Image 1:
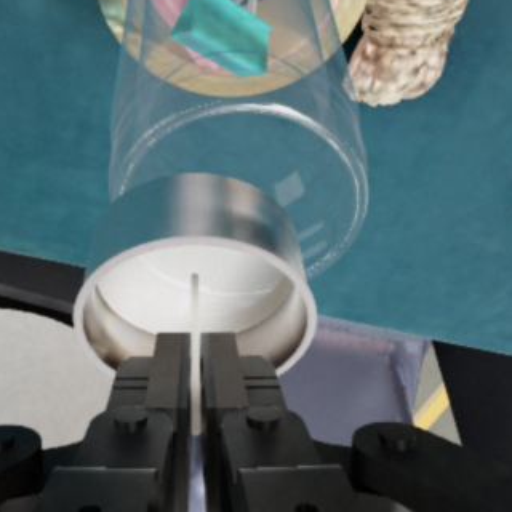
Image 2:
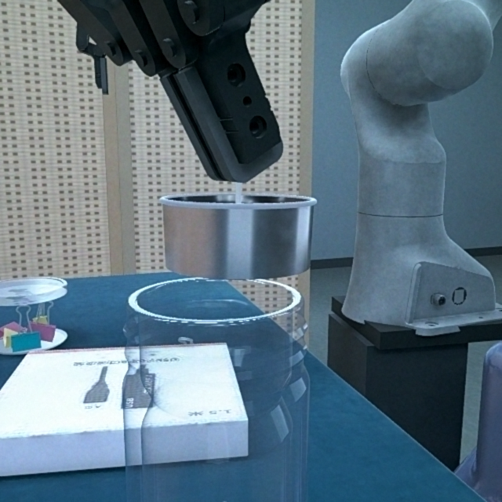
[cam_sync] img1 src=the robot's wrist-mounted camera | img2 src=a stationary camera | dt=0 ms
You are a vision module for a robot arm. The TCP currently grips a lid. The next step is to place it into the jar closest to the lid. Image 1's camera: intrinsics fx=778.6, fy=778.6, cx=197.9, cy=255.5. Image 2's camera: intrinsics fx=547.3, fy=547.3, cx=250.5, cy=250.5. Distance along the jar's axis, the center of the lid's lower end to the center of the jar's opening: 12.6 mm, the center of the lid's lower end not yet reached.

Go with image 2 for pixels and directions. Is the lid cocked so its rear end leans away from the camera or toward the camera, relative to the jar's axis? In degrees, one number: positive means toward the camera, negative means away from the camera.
-1
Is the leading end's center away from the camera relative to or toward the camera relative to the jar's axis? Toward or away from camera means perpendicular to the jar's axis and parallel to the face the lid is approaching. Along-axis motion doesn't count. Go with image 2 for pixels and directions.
Toward
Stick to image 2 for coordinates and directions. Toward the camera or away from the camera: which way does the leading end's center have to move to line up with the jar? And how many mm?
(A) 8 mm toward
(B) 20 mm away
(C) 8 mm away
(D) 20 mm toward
C
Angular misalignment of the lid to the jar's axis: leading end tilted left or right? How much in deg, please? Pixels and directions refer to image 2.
Left, 1 deg
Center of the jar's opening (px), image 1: (239, 211)
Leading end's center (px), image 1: (194, 254)
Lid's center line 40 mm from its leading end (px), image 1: (195, 400)
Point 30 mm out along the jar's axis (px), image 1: (244, 302)
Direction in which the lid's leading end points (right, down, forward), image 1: [-0.01, -0.70, 0.72]
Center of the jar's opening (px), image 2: (215, 295)
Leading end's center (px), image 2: (237, 264)
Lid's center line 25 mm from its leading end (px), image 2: (238, 188)
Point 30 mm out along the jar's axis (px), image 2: (214, 209)
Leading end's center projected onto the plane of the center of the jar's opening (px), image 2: (238, 301)
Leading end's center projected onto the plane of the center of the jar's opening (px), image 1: (194, 218)
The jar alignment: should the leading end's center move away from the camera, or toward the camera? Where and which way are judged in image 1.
Toward
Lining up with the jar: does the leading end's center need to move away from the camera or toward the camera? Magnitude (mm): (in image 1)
Toward, 2 mm
